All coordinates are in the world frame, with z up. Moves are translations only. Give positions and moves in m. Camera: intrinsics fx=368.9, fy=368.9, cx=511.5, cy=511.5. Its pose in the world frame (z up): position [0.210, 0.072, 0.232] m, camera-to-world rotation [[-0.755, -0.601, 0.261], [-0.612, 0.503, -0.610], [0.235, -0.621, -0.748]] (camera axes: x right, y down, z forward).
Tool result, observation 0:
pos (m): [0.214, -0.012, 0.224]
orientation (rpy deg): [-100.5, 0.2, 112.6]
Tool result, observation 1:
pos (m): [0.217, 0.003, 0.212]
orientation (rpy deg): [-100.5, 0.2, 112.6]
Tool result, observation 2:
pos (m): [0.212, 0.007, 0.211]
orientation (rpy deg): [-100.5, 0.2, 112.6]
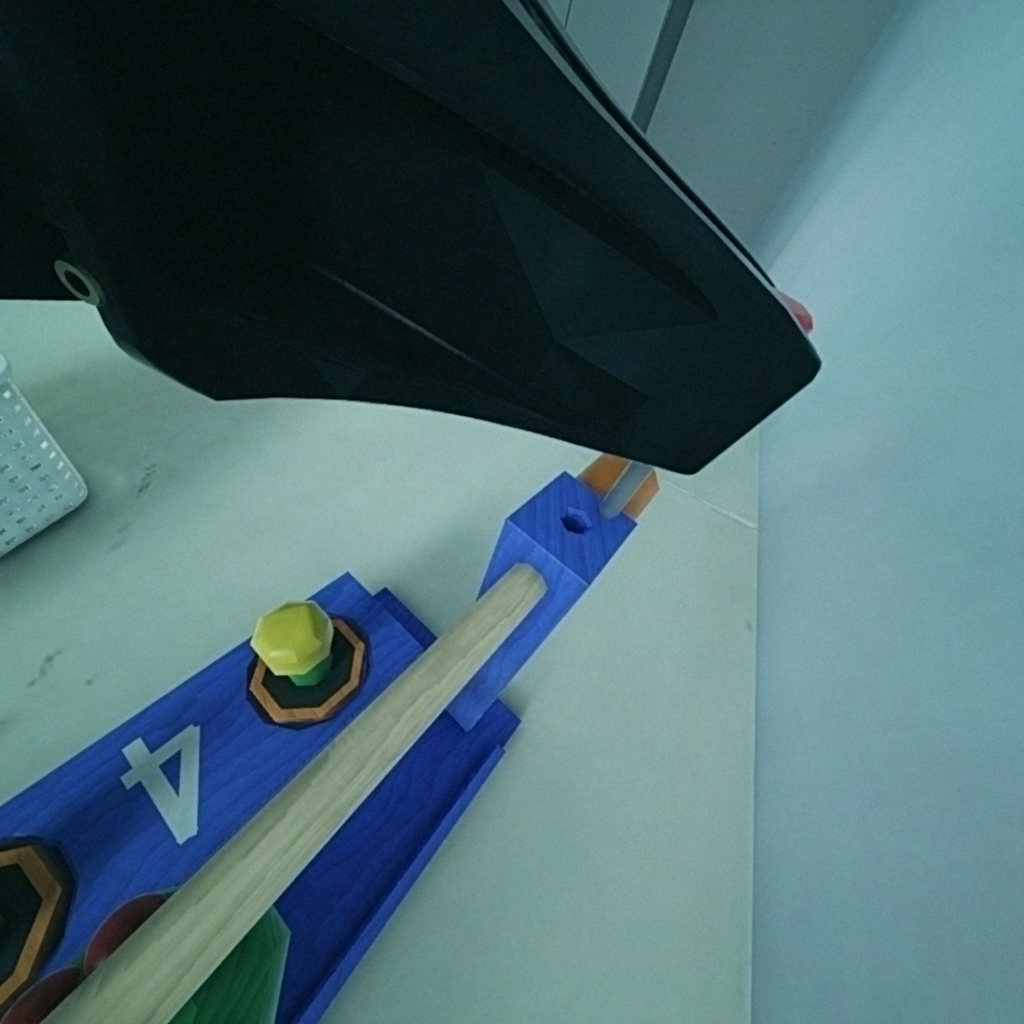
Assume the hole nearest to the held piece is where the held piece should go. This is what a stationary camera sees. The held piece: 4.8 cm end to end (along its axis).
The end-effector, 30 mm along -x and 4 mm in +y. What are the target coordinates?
[0.182, 0.011, 0.211]
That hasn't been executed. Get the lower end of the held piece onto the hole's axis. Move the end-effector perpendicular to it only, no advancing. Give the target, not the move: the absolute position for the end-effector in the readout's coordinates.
[0.216, 0.012, 0.211]
